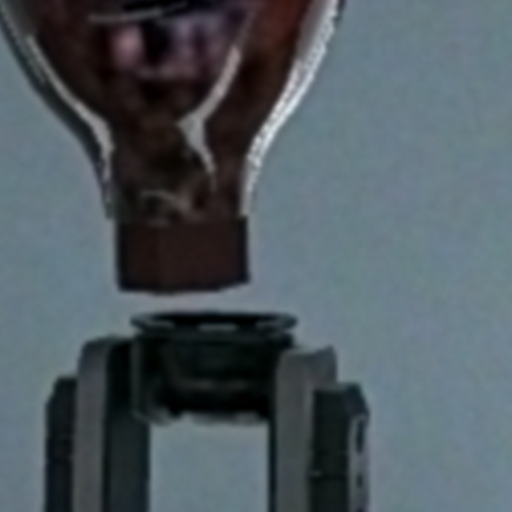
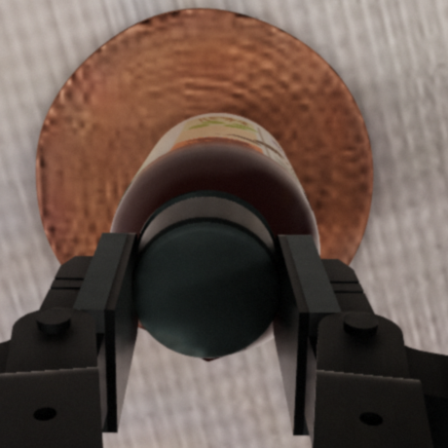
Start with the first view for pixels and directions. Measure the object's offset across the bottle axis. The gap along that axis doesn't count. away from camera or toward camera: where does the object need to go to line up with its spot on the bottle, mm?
toward camera, 13.8 mm

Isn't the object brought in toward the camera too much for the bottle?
No

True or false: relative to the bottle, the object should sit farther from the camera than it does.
False

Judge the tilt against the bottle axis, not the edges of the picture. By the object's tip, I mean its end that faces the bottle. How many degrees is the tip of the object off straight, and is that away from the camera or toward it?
6°, away from the camera

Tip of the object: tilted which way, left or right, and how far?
3° to the right

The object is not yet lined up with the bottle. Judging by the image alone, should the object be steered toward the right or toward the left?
Toward the left

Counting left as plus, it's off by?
-5.1 mm
